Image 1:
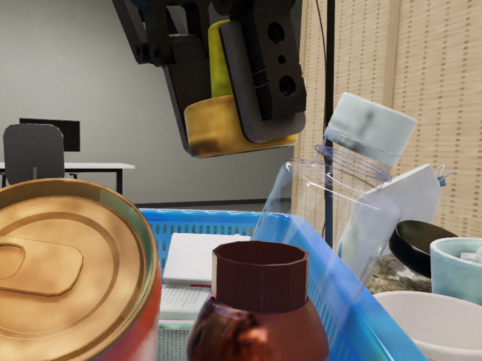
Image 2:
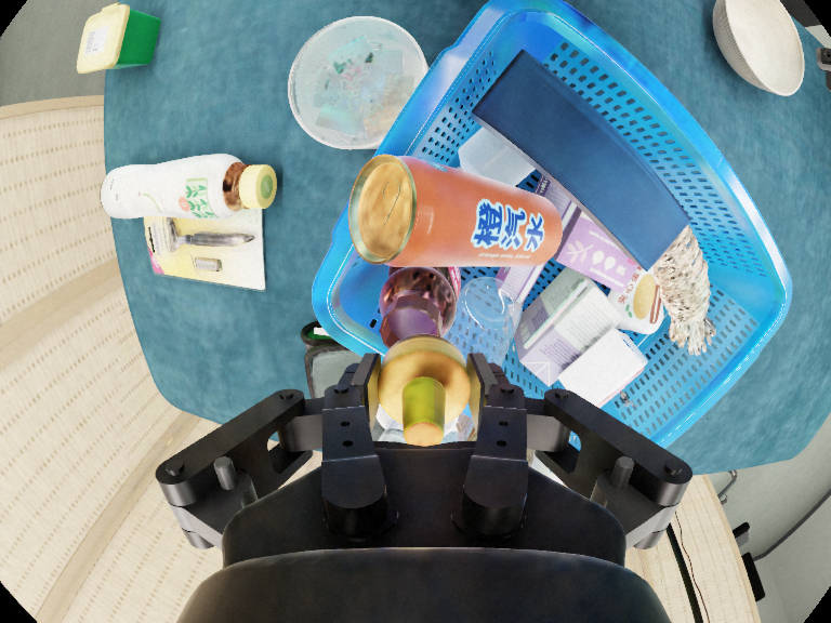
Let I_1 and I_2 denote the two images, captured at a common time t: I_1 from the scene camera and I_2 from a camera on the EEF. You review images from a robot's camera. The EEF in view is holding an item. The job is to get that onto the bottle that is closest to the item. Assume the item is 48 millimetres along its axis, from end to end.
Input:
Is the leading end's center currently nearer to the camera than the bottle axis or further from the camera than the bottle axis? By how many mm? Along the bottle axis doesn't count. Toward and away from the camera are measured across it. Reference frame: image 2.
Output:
3.0 mm nearer

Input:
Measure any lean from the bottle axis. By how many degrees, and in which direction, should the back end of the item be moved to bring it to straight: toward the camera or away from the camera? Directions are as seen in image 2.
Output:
8°, away from the camera

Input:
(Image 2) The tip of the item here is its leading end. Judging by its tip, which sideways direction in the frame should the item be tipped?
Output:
Right

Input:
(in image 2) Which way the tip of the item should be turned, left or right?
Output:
It should be turned to the right.
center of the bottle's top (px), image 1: (260,251)
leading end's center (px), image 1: (244,152)
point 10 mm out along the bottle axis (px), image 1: (261,224)
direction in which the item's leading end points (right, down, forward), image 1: [0.14, 0.99, 0.05]
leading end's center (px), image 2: (423,371)
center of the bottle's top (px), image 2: (409,333)
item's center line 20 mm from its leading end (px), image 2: (423,394)
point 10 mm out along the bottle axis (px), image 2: (407,342)
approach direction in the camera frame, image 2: [0.13, -0.45, 0.88]
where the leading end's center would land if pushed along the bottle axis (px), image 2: (430,333)
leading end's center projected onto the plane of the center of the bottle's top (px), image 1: (241,244)

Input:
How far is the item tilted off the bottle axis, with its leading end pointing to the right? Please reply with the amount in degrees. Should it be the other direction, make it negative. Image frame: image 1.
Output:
9

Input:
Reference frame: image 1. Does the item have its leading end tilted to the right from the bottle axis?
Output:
yes
